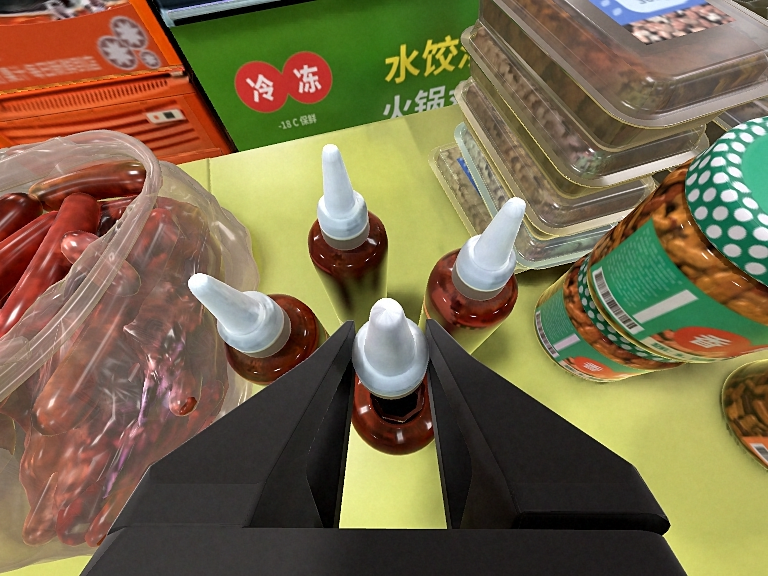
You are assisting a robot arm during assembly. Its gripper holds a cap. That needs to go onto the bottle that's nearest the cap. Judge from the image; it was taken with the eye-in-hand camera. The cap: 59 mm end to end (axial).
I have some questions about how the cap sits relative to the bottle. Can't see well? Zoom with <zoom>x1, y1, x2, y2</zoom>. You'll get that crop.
<zoom>310, 270, 500, 460</zoom>
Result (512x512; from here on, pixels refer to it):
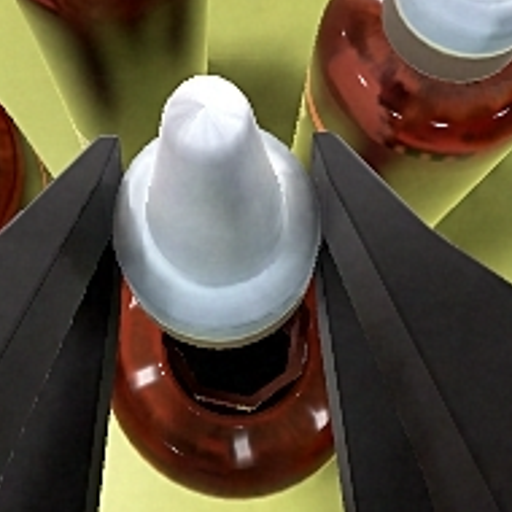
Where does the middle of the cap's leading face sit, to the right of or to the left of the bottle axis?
left
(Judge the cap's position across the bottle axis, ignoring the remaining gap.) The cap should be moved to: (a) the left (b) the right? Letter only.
b
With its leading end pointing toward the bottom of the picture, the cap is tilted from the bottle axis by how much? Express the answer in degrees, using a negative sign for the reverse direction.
0
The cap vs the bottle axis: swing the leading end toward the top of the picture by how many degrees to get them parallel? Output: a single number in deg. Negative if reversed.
0
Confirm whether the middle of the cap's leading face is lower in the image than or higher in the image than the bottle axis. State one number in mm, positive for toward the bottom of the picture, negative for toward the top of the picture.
-10.2
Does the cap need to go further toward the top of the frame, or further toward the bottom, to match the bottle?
Further toward the bottom
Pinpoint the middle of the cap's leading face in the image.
[218, 250]
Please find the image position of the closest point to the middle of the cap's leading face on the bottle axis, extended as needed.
[236, 322]
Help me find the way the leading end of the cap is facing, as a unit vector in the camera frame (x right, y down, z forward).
[0.03, 0.42, 0.91]
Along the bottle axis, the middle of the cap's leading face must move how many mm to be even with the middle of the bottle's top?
Hard to tell from nearly end-on: roughly 0 to 10 mm. A look from the side would help.
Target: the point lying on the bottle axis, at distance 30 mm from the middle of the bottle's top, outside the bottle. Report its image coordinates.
[237, 296]
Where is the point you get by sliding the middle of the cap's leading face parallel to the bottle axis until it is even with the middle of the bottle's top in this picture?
[219, 256]
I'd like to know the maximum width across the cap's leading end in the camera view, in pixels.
191 px
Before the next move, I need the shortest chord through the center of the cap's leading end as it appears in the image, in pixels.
187 px
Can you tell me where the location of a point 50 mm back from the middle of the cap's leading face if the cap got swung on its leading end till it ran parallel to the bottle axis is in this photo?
[210, 144]
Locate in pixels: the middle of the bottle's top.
[236, 326]
